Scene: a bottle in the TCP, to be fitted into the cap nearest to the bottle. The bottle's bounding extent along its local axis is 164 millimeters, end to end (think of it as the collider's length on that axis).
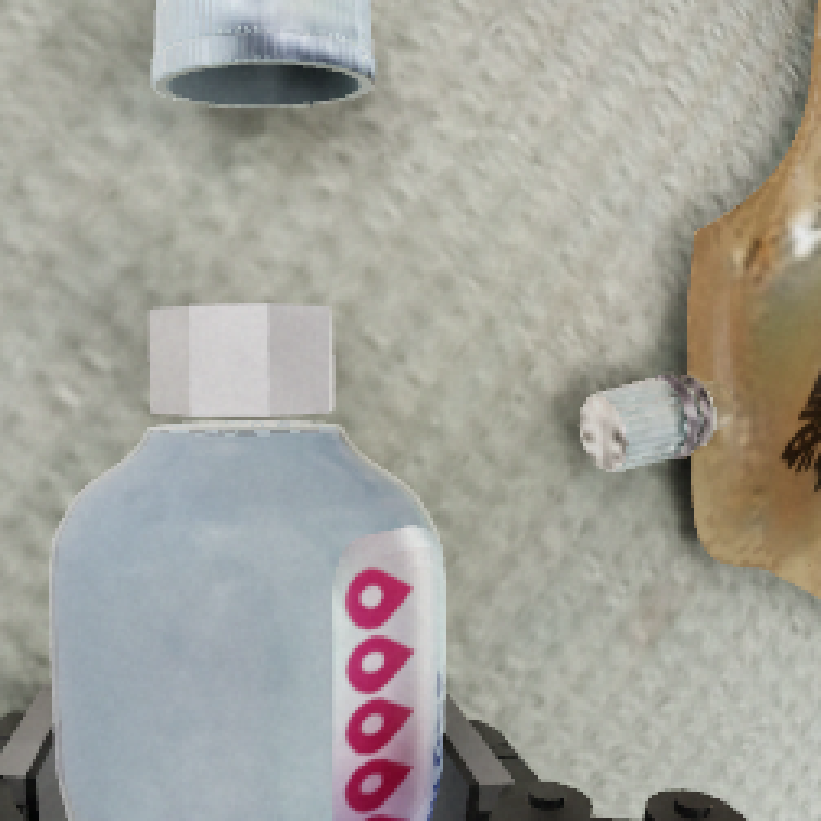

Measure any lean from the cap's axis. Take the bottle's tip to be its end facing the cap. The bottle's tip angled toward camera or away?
away

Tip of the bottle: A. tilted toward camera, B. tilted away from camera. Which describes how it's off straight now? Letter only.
B

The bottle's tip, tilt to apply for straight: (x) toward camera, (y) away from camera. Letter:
x

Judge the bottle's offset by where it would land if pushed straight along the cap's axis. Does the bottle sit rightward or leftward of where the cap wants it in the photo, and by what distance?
Leftward, 2.8 mm

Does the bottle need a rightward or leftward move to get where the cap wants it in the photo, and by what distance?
Rightward, 2.8 mm

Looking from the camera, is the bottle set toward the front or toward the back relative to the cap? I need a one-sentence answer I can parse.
It is set toward the front.
